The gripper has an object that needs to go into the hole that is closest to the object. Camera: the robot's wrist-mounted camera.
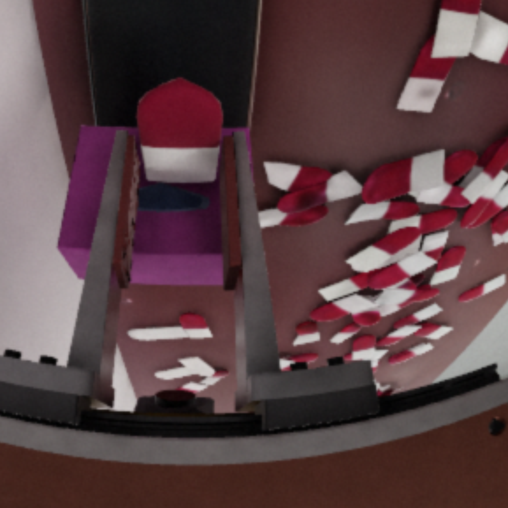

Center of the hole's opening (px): [160, 196]
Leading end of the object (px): [180, 177]
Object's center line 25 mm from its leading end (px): [180, 139]
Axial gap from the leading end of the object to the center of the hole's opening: 3.0 mm
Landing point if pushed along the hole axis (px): [181, 181]
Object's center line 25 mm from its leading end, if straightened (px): [179, 138]

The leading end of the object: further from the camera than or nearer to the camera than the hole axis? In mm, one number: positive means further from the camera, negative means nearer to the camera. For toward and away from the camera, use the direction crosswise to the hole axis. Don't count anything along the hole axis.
5.8

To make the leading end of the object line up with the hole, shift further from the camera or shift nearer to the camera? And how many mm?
5.8 mm nearer

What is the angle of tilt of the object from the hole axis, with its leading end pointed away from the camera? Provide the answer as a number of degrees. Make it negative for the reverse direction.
1.2

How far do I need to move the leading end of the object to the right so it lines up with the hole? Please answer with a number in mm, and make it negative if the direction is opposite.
-7.7
